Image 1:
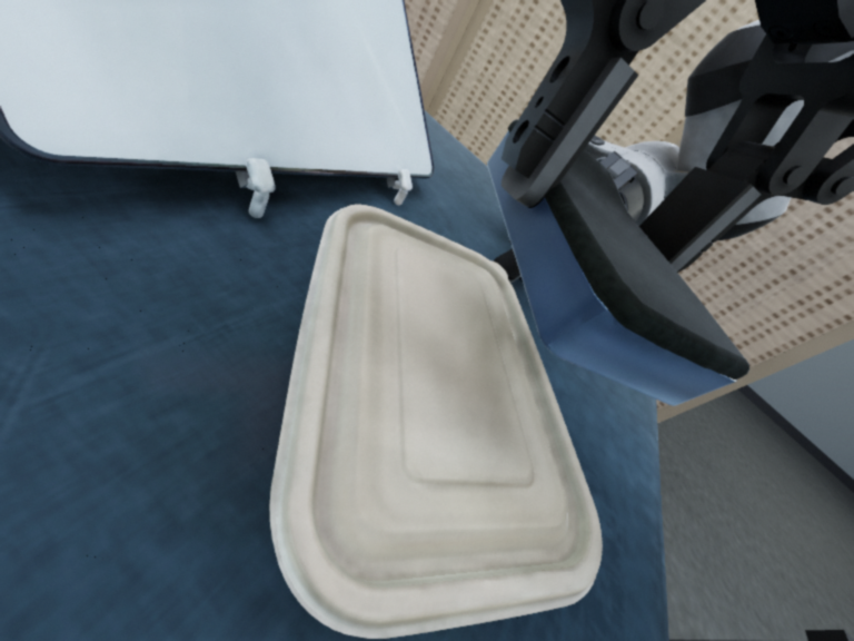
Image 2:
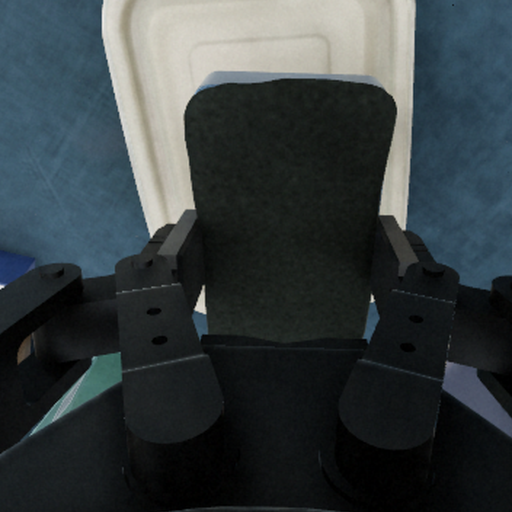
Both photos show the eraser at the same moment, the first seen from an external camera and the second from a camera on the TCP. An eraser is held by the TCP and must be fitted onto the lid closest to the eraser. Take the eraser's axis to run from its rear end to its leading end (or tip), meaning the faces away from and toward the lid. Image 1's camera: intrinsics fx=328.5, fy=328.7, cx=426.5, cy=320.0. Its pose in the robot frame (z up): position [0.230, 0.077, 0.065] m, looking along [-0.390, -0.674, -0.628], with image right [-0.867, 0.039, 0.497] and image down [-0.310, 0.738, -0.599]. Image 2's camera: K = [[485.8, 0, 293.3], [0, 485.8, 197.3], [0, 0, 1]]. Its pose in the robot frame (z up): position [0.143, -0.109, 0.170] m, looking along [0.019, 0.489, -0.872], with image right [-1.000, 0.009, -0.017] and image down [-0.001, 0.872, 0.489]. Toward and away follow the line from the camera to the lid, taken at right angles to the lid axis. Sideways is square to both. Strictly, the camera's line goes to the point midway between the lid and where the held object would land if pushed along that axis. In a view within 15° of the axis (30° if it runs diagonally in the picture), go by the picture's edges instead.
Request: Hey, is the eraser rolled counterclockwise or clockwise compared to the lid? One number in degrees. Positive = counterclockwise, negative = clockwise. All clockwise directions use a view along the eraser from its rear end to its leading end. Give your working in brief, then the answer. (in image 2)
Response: Across its leading end, its midline runs from (211, 223) to (366, 227)
Matched to the lid, that would run from (212, 229) to (366, 221)
So it's rolled about 5° clockwise
Answer: -5
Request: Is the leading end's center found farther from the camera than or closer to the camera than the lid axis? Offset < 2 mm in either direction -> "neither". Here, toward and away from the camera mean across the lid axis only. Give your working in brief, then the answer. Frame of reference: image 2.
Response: Image 2: leading end at (289, 225), lid at (269, 171)
Image 1: leading end at (560, 258), lid at (456, 344)
Let g be the gap along the axis, d the offset away from image 2's camera, and s the offset to the right in image 2
s ≈ 9.8 mm
In image 2 it looks 17.8 mm out along the axis: 0.44 g + 0.89 d - 0.05 s = 17.8
In image 1 it looks 49.1 mm out along the axis: 0.78 g - 0.53 d + 0.33 s = 49.1
Solving: g = 54.5 mm, d = -6.4 mm
Answer: Closer
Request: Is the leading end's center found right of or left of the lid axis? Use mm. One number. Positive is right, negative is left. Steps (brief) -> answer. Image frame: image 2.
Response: Leading end at (289, 225), lid at (269, 171)
Gap along the axis ≈ 54.2 mm
Pushed straight on, it lands at (292, 160)
Its miss has a component of 22.0 px right
Scale that way ≈ 2.24 px/mm
Offset = 22.0 / 2.24 = 9.8 mm
Answer: 9.8
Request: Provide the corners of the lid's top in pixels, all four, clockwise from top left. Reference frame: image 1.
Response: (395, 242), (481, 278), (542, 488), (403, 477)
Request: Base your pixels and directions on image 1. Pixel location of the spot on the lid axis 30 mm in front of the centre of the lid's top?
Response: (498, 301)
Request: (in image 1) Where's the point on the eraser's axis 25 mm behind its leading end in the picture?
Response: (620, 202)
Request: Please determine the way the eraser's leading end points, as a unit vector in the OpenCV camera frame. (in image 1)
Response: [-0.51, 0.59, 0.63]
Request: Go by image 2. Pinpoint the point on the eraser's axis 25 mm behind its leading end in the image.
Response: (288, 271)
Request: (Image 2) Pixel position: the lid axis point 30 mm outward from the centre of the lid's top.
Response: (264, 204)
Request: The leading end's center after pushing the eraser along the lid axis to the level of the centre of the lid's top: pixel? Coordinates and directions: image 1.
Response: (473, 341)
